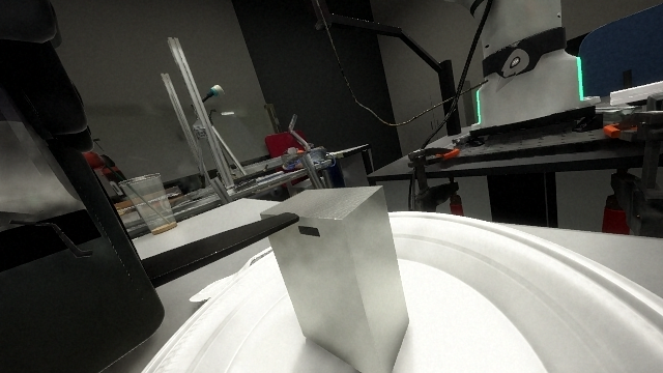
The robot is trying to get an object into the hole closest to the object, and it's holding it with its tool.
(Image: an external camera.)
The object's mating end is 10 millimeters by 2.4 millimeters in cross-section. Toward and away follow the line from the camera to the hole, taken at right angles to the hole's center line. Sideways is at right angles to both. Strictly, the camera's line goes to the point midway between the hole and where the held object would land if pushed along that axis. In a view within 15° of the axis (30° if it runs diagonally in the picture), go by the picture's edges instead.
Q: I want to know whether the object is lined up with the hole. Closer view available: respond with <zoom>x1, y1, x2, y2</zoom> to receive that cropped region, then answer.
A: <zoom>220, 150, 360, 290</zoom>
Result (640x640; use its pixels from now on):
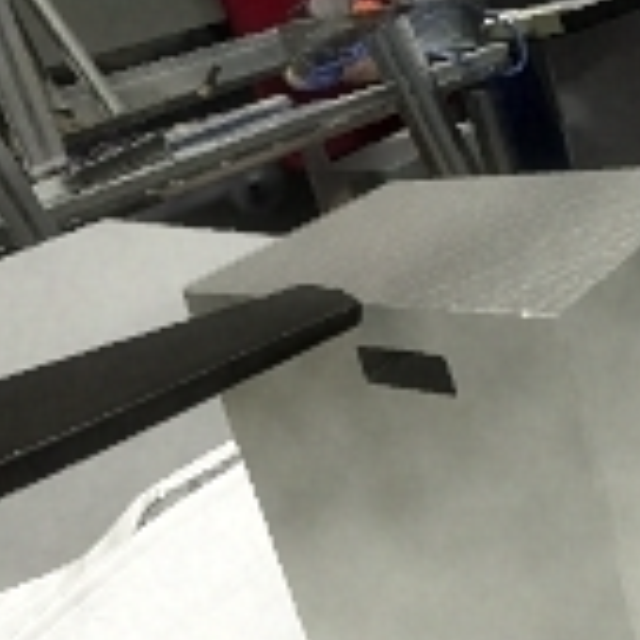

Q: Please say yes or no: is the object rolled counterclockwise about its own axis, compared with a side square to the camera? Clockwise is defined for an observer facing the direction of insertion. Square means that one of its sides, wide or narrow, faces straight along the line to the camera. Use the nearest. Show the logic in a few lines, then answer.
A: Across its leading end, its midline runs from [341, 286] to [343, 310]
Square to the camera, that would run from [338, 287] to [346, 310]
So it's rolled about 27° clockwise
Answer: no

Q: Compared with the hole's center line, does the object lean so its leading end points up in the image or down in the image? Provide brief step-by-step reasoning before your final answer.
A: Leading end at [342, 298]
20 mm back along its center line: [125, 385]
If it were straight, that would be at [137, 423]
The difference has a component of 37.8 px up in the image
At about 14.23 px/mm, that's 37.8 / 14.23 = 2.7 mm
Its tail end leans asin(2.7 / 20) = 8° that way, so its leading end points down in the image
Answer: down

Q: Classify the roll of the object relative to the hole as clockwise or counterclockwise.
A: clockwise

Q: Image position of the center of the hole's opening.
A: [403, 369]

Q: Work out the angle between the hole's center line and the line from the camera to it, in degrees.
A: 55

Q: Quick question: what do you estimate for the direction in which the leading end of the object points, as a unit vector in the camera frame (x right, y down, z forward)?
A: [0.62, -0.19, 0.76]

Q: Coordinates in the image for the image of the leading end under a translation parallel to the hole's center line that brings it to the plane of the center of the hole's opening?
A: [361, 286]

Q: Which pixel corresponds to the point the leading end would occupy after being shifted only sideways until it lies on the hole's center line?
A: [385, 383]

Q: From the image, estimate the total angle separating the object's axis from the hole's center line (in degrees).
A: 8
